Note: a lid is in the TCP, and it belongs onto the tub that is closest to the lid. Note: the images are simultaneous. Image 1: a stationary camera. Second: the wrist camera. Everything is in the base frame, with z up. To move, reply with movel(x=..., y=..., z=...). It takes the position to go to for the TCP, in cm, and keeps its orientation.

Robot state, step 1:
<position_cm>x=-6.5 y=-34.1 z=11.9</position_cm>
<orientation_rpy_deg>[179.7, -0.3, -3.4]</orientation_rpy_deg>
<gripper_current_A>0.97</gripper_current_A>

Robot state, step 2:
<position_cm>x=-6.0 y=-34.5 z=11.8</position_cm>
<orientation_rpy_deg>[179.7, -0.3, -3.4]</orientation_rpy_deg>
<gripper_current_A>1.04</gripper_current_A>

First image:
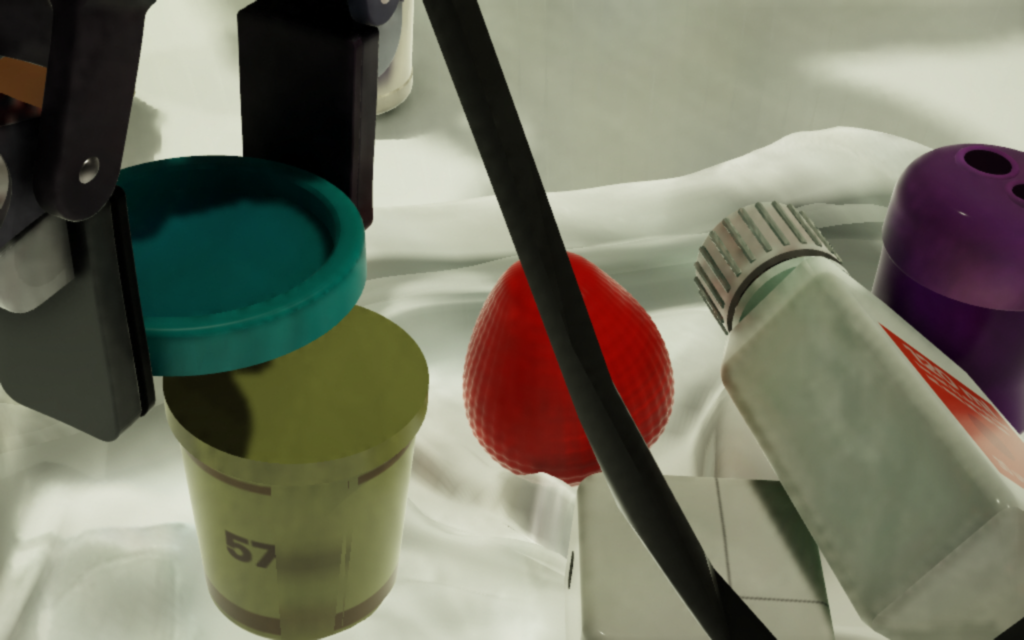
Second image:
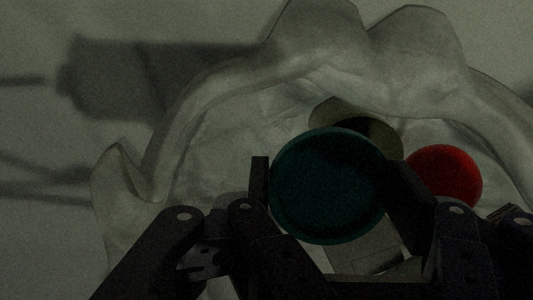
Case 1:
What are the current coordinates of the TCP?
x=-6.0 y=-34.5 z=11.8
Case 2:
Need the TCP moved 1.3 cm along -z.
movel(x=-6.0, y=-34.5, z=10.5)
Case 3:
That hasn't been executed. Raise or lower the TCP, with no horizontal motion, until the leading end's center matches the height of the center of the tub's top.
movel(x=-6.0, y=-34.5, z=8.7)
